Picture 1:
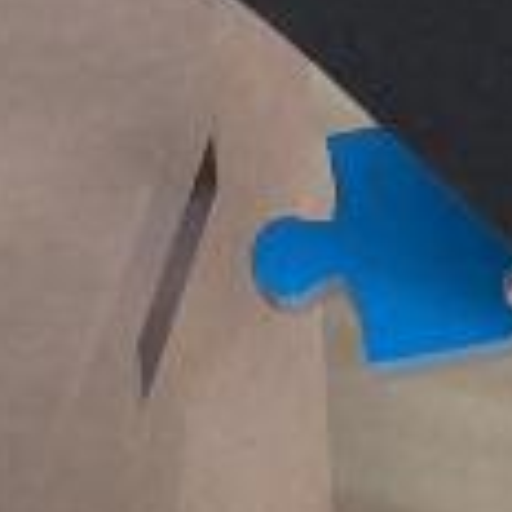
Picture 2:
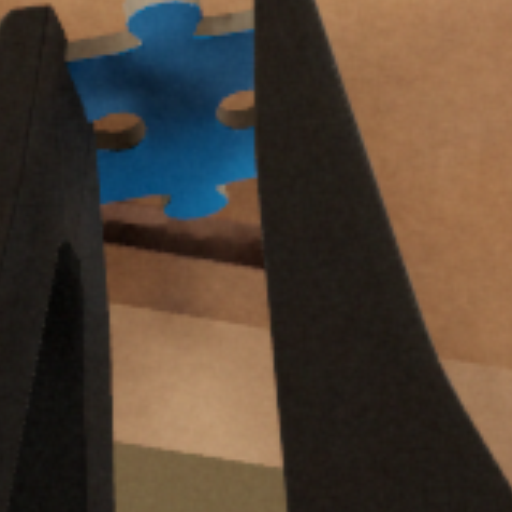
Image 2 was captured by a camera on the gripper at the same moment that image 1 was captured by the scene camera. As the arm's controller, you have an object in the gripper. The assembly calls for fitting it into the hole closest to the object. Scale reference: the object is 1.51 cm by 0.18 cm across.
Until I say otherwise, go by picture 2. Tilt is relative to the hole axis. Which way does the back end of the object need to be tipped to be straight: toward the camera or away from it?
The back end needs to be tipped away from the camera.
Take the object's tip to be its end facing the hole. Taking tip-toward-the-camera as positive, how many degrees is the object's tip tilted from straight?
-10 degrees
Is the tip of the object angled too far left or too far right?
Too far right
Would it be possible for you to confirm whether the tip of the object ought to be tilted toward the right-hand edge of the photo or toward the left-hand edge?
It ought to be tilted toward the left-hand edge.
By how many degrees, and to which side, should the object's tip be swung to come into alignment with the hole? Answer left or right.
14 degrees, left
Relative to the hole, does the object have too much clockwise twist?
No.
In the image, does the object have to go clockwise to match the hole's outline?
Yes.
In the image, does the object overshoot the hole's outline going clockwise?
No.
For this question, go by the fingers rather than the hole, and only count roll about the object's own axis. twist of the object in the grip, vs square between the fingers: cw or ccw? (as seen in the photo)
ccw
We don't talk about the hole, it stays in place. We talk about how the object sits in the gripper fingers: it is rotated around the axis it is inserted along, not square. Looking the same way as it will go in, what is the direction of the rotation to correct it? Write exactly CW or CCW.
CW
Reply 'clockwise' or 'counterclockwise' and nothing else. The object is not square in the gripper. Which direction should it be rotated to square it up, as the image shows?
clockwise
